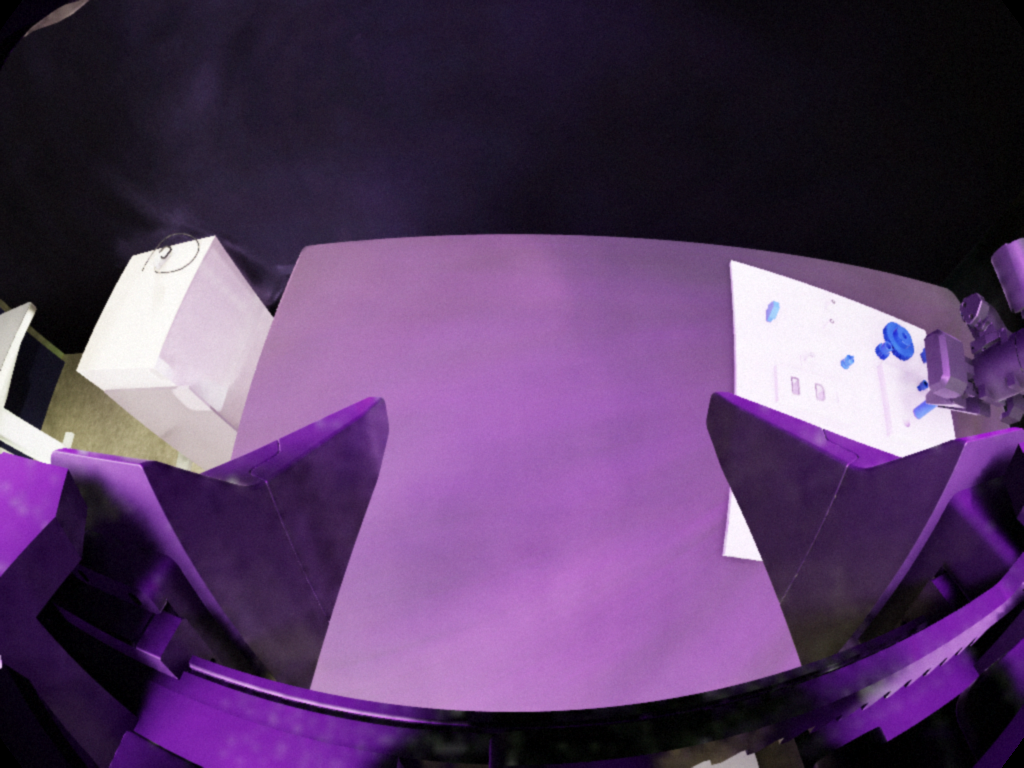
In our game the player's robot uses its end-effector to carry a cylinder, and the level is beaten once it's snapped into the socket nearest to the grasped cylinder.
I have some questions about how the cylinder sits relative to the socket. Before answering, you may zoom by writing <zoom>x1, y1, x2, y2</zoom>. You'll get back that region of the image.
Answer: <zoom>870, 350, 970, 450</zoom>
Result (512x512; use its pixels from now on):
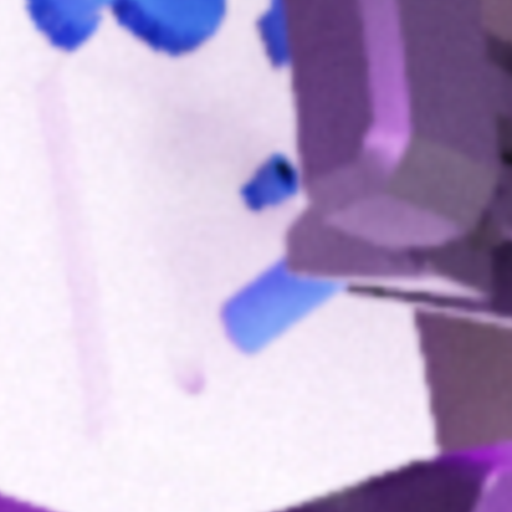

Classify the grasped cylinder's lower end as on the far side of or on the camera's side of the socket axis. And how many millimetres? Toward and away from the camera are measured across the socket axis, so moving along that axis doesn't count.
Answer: Unclear from this view: probably between 5 mm to the camera's side and 6 mm to the far side. A closer look or another angle would help.

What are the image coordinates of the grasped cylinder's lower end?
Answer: [239, 328]

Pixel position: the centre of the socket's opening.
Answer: [186, 363]

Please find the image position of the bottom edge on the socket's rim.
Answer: [200, 392]

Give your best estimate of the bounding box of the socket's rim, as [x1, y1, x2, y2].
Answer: [165, 332, 206, 394]

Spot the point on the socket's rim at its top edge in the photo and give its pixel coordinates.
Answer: [172, 333]

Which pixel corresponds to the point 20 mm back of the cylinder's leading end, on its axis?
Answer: [291, 289]

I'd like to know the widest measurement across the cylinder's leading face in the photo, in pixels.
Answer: 64 px

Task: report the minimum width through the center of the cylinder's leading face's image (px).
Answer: 32 px

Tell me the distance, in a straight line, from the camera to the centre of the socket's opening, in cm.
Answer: 63.2 cm

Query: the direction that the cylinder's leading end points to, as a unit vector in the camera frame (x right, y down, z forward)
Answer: [0.00, 0.51, 0.86]

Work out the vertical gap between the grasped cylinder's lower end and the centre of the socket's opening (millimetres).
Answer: 22 mm

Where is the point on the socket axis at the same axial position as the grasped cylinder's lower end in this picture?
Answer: [242, 325]

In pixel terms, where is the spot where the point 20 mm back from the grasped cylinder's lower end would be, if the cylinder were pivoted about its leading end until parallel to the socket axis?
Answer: [291, 293]

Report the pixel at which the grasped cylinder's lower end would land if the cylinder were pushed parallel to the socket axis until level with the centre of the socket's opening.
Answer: [182, 366]
